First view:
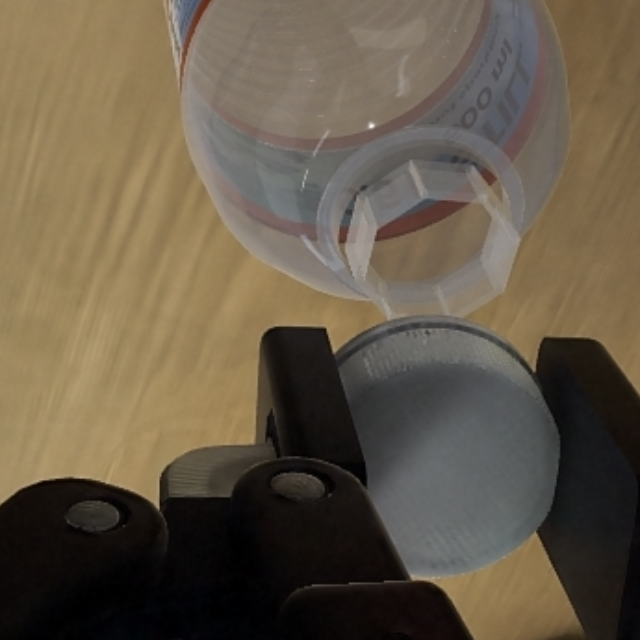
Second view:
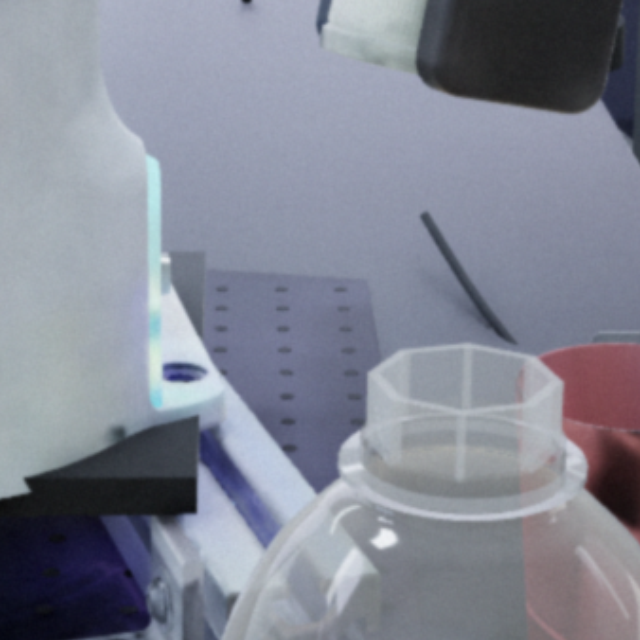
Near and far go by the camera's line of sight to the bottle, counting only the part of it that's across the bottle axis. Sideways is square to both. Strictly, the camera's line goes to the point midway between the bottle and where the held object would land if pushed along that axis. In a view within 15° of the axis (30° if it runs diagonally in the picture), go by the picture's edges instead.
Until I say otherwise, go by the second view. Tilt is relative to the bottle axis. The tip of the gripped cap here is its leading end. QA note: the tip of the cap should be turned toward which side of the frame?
Right

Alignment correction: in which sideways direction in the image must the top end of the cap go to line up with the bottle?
Left

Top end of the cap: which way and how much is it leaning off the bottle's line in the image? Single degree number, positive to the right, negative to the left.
10°

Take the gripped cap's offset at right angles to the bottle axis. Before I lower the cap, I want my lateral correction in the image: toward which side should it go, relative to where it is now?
The right.

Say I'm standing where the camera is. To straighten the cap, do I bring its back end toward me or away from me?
Toward

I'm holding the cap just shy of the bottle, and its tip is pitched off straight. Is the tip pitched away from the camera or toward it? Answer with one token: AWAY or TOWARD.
TOWARD

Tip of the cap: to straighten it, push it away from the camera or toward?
Away

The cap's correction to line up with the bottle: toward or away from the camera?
Toward

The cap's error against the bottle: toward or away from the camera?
Away
